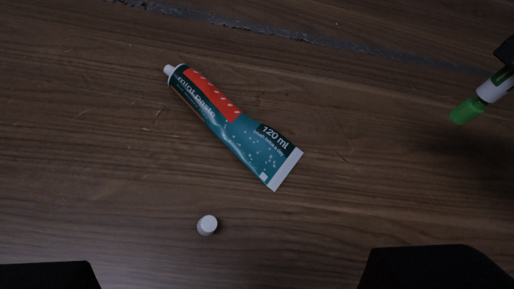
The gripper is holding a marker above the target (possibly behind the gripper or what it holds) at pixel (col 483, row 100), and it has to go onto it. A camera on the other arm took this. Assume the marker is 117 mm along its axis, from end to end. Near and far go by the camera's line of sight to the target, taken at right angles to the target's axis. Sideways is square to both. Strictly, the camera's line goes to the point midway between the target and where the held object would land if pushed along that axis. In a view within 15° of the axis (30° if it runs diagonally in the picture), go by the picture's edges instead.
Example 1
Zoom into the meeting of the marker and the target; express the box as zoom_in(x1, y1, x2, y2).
zoom_in(414, 40, 514, 140)
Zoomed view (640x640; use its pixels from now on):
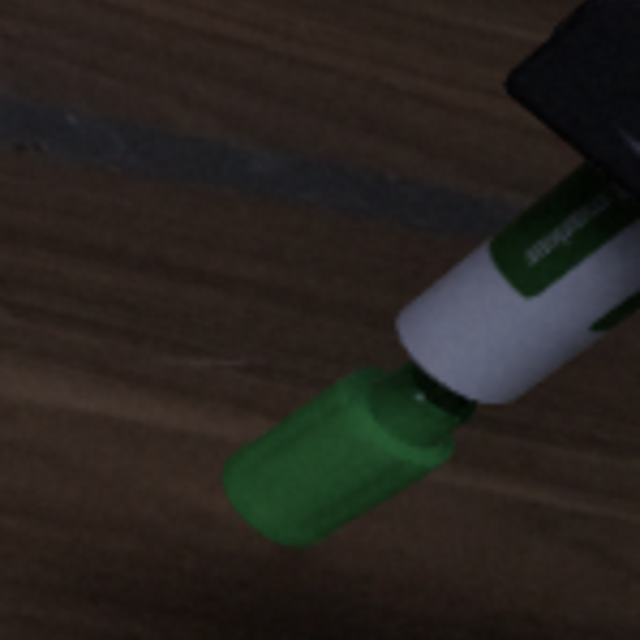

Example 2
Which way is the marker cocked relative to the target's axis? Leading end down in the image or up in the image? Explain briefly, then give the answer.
Leading end at (454, 356)
20 mm back along its center line: (600, 244)
If it were straight, that would be at (605, 255)
The difference has a component of 12.3 px up in the image
At about 8.87 px/mm, that's 12.3 / 8.87 = 1.4 mm
Its top leans asin(1.4 / 20) = 4° that way, so its leading end points down in the image
So: Down

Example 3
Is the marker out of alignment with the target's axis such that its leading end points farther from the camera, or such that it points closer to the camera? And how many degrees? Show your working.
If it were straight, the marker would be seen about 62° from end-on
It's seen about 66° from end-on
Its top leans 66 - 62 = 4° farther from the camera, so its leading end points closer to the camera
So: Closer, 4 deg

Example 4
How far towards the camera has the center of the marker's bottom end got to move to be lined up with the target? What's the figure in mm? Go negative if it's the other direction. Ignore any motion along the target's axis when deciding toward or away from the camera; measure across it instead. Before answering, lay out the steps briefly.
Leading end at (454, 356), target at (444, 386)
Gap along the axis ≈ 4.3 mm
Pushed straight on, it lands at (424, 376)
Its miss has a component of 6.2 px closer to the camera
Scale that way ≈ 4.48 px/mm
Offset = 6.2 / 4.48 = 1.4 mm
So: -1.4

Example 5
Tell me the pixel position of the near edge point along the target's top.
(424, 400)

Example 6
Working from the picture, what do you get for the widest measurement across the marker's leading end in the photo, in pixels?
144 px

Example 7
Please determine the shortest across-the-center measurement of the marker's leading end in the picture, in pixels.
64 px

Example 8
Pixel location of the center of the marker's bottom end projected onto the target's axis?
(474, 367)

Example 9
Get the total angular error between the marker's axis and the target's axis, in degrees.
5 deg
